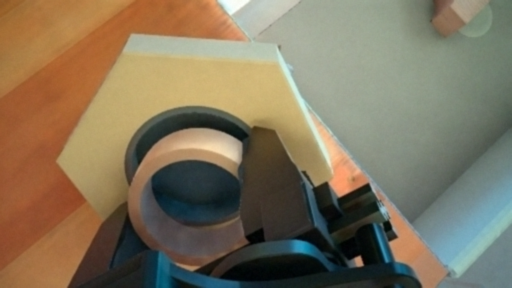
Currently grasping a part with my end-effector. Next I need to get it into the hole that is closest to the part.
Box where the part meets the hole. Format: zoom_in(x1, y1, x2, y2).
zoom_in(80, 48, 320, 288)
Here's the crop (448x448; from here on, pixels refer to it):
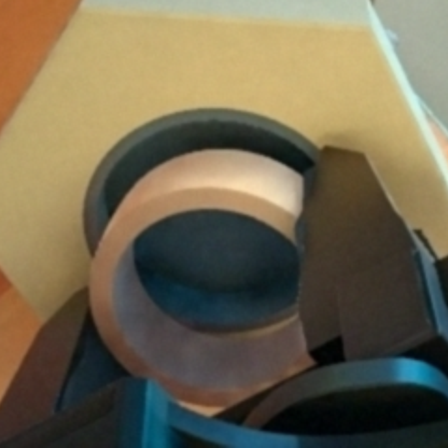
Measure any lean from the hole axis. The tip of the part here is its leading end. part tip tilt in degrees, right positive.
5
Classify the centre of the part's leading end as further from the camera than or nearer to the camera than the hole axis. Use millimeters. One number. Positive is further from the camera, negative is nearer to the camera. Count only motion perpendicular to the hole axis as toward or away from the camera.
+2.3
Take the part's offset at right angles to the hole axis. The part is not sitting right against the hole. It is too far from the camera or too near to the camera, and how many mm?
Too far from the camera, by 2.3 mm.
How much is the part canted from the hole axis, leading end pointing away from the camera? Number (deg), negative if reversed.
+6
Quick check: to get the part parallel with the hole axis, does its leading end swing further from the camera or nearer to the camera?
Nearer
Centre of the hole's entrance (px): (219, 228)
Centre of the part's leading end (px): (228, 257)
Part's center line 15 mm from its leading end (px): (215, 303)
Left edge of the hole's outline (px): (96, 216)
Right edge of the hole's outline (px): (339, 239)
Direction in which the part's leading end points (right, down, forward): [0.04, -0.41, 0.91]
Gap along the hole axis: 5.2 mm
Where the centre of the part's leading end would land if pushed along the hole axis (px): (230, 240)
